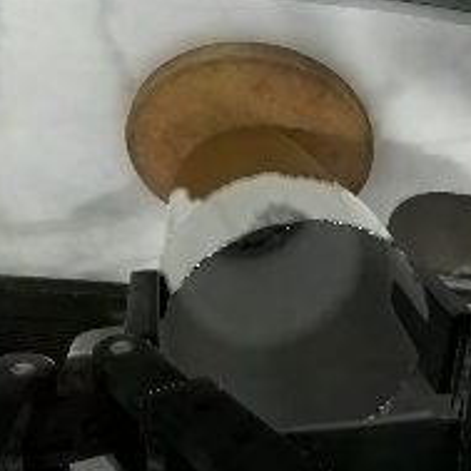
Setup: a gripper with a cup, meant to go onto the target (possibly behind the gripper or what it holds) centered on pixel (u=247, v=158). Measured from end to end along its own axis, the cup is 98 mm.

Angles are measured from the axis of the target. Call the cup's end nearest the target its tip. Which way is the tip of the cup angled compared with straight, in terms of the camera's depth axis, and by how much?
Away from the camera, 28°
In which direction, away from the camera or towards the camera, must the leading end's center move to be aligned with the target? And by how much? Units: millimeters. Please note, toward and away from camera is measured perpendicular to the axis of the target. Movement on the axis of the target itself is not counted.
0 mm
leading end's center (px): [243, 192]
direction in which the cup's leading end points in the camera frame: [-0.04, -0.47, 0.88]
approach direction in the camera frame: [0.17, -0.81, 0.57]
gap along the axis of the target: 19 mm
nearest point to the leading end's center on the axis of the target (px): [242, 193]
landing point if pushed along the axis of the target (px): [247, 157]
